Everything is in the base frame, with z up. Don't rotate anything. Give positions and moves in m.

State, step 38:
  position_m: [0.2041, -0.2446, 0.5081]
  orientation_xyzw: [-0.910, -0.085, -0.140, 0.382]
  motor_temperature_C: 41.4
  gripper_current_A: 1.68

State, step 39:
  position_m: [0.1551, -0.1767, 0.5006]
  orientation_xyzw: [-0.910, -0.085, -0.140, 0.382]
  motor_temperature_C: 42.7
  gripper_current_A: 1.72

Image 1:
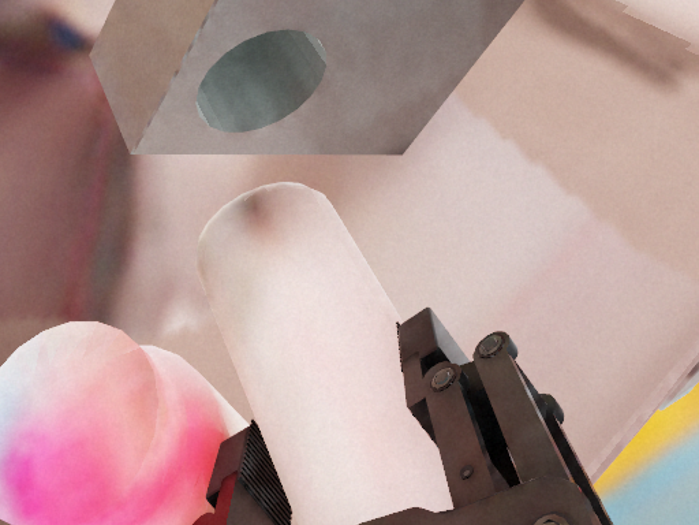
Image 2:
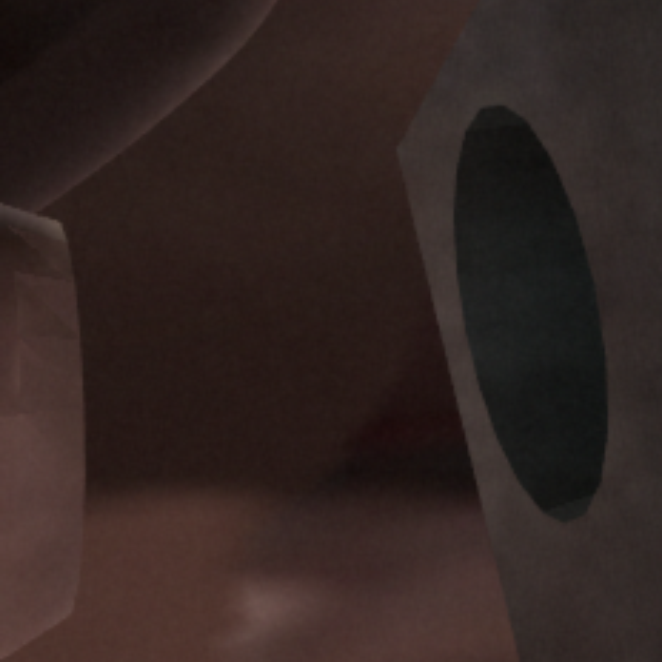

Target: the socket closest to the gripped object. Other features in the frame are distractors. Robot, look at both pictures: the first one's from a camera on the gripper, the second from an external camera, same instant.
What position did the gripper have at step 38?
[0.2041, -0.2446, 0.5081]

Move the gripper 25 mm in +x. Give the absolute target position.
[0.1801, -0.1767, 0.5006]

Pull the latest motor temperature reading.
42.7 C
